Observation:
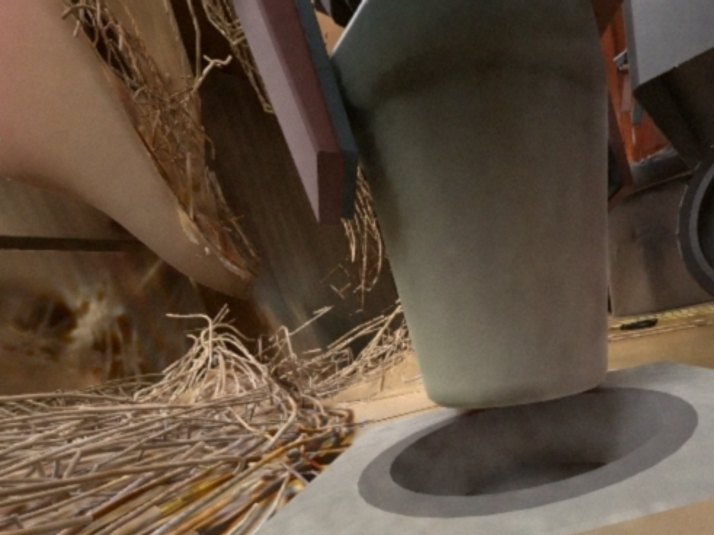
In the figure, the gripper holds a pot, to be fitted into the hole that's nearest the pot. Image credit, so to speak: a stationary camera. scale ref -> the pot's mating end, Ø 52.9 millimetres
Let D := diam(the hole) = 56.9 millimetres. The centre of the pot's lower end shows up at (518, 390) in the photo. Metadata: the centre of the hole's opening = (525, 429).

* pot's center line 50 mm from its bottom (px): (492, 196)
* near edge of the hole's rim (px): (536, 486)
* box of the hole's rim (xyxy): [391, 393, 664, 496]
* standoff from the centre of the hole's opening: 4 mm
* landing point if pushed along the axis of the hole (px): (521, 403)

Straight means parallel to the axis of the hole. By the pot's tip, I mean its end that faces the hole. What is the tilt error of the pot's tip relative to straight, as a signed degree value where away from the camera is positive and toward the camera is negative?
-3°

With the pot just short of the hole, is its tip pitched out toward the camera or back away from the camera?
Out toward the camera

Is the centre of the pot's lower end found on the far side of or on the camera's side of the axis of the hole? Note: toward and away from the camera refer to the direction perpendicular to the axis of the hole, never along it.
far side

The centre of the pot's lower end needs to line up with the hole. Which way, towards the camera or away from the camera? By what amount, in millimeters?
towards, 27 mm

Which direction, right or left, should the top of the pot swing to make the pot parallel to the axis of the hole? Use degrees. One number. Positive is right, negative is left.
-4

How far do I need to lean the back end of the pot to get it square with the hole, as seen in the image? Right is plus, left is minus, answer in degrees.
-4°
